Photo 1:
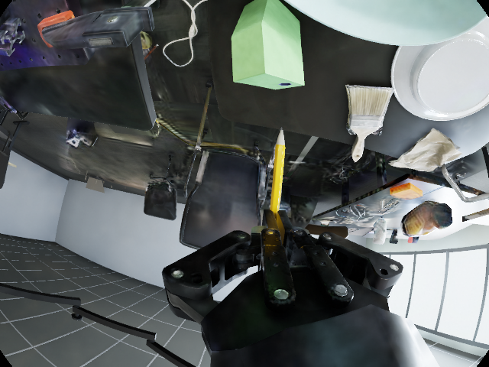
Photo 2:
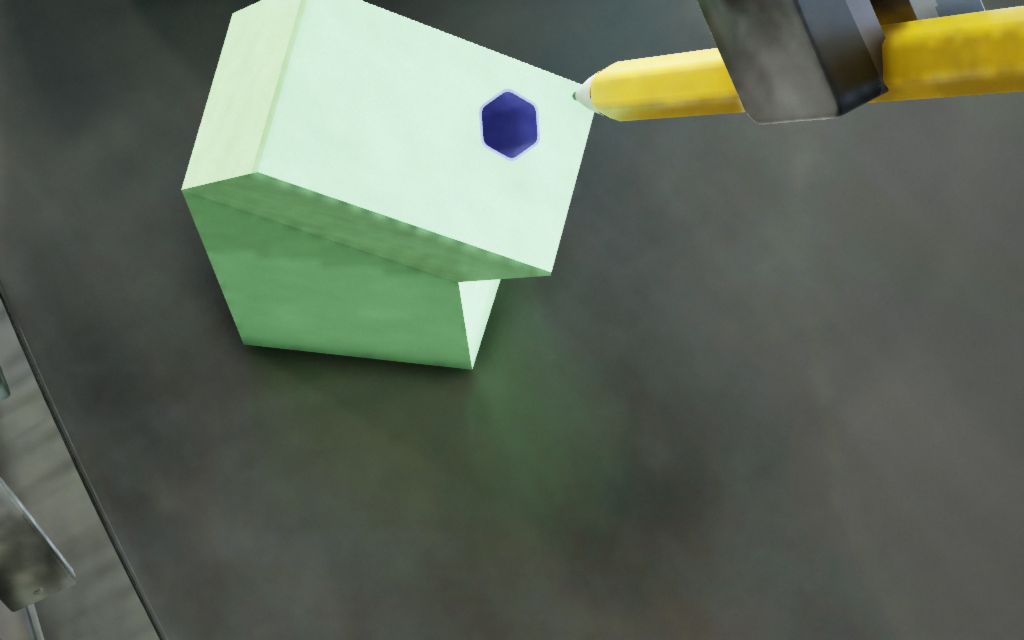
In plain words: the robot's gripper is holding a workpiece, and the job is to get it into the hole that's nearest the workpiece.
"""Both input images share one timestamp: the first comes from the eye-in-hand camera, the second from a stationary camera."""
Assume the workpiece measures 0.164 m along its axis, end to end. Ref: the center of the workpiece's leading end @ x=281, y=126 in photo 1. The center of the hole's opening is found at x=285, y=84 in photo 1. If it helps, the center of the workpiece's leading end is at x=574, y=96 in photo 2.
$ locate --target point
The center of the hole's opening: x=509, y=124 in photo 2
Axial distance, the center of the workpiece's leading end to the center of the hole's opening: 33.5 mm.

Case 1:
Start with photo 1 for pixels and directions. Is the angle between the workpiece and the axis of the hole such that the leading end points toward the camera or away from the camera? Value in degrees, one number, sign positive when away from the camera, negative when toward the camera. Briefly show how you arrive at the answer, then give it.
If it were straight, the workpiece would be seen about 90° from end-on
It's seen about 90° from end-on
Its rear end leans 90 - 90 = 0°
=> 0
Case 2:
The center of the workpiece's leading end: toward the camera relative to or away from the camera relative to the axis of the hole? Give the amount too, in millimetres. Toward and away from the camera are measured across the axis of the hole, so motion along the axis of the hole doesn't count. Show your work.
Photo 1: leading end at x=281, y=126, hole at x=285, y=84
Photo 2: leading end at x=574, y=96, hole at x=509, y=124
Let g be the gap along the axis, d the offset away from photo 1's camera, and s the offset to the right in photo 1
s ≈ -4.1 mm
In photo 1 it looks 31.8 mm out along the axis: 0.98 g + 0.21 d = 31.8
In photo 2 it looks -1.8 mm across the axis (down is positive): 0.9 d - 0.43 s = -1.8
Solving: g = 33.3 mm, d = -4.0 mm
=> 4.0 mm toward
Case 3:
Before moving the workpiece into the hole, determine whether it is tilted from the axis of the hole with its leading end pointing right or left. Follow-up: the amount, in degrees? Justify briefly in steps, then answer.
Leading end at x=281, y=126
50 mm back along its center line: x=276, y=190
If it were straight, that would be at x=282, y=190
The difference has a component of 6.2 px left
At about 1.25 px/mm, that's 6.2 / 1.25 = 5.0 mm
Its rear end leans asin(5.0 / 50) = 6° that way, so its leading end points right
=> 6° right
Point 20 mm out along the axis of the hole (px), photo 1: x=286, y=109
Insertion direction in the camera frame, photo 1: [-0.05, -0.96, -0.26]
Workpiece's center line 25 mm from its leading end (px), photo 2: x=649, y=88
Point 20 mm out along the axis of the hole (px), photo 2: x=568, y=111
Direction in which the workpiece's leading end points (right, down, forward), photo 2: [-0.35, -0.06, 0.94]
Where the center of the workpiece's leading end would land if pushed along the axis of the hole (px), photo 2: x=474, y=119
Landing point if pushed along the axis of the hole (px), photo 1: x=279, y=83
